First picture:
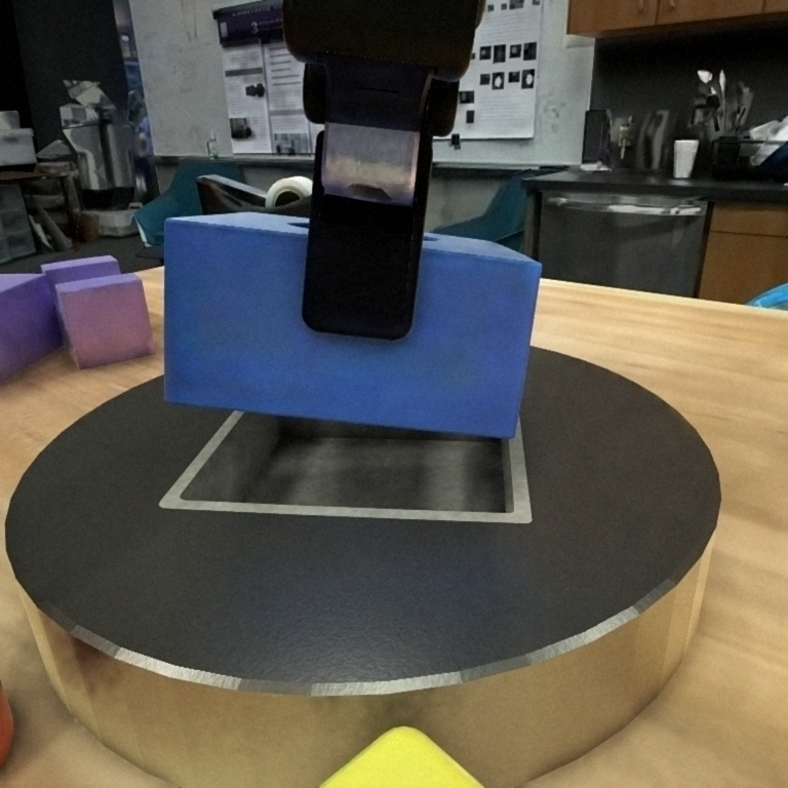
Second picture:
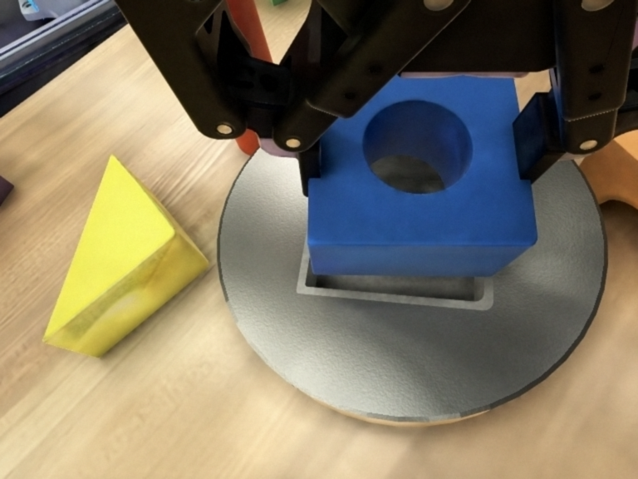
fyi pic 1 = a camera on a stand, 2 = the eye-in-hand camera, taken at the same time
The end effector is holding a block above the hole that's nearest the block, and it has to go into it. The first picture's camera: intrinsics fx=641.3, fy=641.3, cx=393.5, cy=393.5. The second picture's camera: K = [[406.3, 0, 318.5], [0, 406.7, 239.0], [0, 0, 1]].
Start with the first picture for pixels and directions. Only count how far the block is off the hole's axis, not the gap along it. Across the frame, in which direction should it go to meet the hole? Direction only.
right
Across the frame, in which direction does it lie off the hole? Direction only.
left
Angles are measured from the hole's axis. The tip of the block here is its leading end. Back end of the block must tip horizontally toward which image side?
Left
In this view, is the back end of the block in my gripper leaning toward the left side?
No
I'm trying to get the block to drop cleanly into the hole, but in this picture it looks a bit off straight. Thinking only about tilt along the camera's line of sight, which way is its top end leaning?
Away from the camera
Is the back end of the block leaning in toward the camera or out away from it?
away
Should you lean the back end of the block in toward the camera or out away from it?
toward
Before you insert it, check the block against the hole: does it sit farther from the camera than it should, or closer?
Farther
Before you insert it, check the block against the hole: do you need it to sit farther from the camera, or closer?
Closer
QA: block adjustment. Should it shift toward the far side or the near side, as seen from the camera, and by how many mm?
Near side, 1.9 mm
